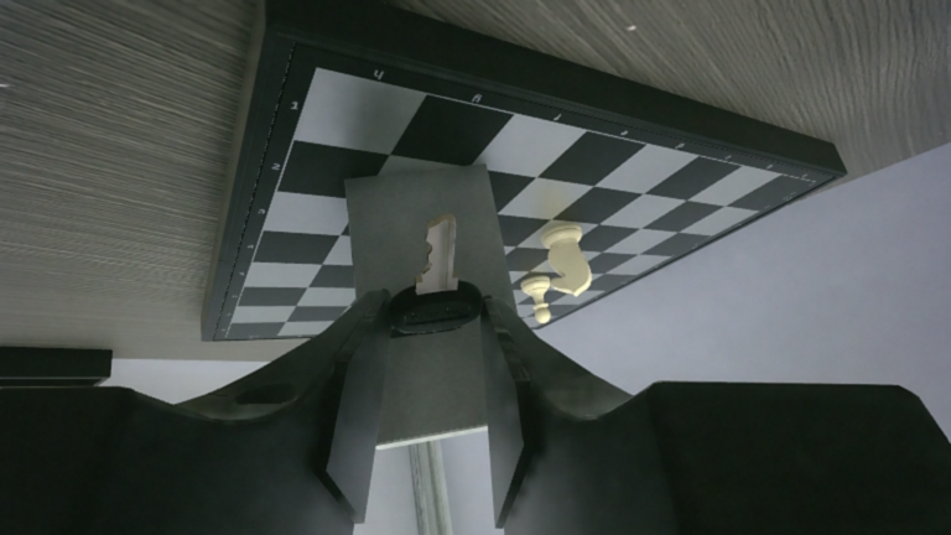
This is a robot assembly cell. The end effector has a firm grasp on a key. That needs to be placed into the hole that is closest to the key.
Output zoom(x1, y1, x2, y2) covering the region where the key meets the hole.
zoom(290, 180, 530, 420)
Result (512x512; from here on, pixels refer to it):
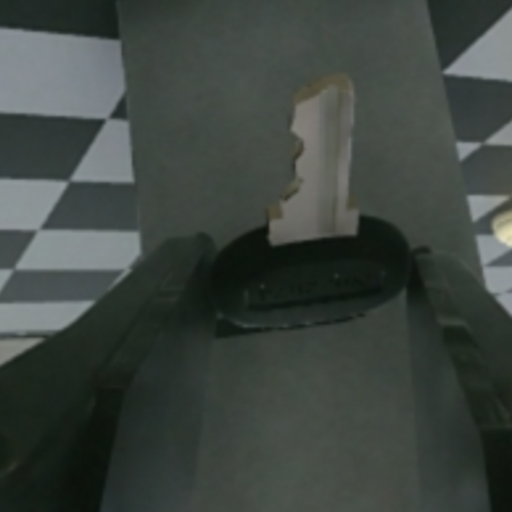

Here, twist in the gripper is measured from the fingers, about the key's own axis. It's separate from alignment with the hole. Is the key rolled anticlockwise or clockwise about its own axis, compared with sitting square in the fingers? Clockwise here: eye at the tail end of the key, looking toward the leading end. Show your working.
Across its leading end, its midline runs from (254, 317) to (367, 301)
Square in the fingers, that would run from (254, 308) to (368, 310)
So it's rolled about 9° anticlockwise
So: Anticlockwise

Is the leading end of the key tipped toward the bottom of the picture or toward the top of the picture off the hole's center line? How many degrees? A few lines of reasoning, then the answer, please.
Leading end at (311, 309)
50 mm back along its center line: (313, 151)
If it were straight, that would be at (309, 183)
The difference has a component of 32.4 px toward the top of the picture
At about 8.88 px/mm, that's 32.4 / 8.88 = 3.6 mm
Its tail end leans asin(3.6 / 50) = 4° that way, so its leading end points toward the bottom of the picture
So: Down, 4°

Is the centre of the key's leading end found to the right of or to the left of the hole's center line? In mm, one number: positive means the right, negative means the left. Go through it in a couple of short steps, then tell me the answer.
Leading end at (311, 309), hole at (285, 297)
Gap along the axis ≈ 26.9 mm
Pushed straight in, it lands at (312, 350)
Its miss has a component of 28.8 px to the right
Scale that way ≈ 5.88 px/mm
Offset = 28.8 / 5.88 = 4.9 mm
So: 4.9

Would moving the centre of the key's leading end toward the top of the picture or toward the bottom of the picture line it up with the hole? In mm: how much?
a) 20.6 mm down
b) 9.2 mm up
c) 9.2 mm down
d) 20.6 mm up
b

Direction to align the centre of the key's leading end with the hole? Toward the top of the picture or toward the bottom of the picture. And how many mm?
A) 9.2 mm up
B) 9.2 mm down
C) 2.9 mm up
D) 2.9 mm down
A
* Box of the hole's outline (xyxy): [188, 254, 381, 342]
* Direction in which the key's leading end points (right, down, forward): [-0.08, 0.43, 0.90]
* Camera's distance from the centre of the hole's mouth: 18.8 cm
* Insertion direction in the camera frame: [-0.07, 0.36, 0.93]
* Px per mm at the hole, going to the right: 5.8
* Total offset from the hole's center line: 10.4 mm
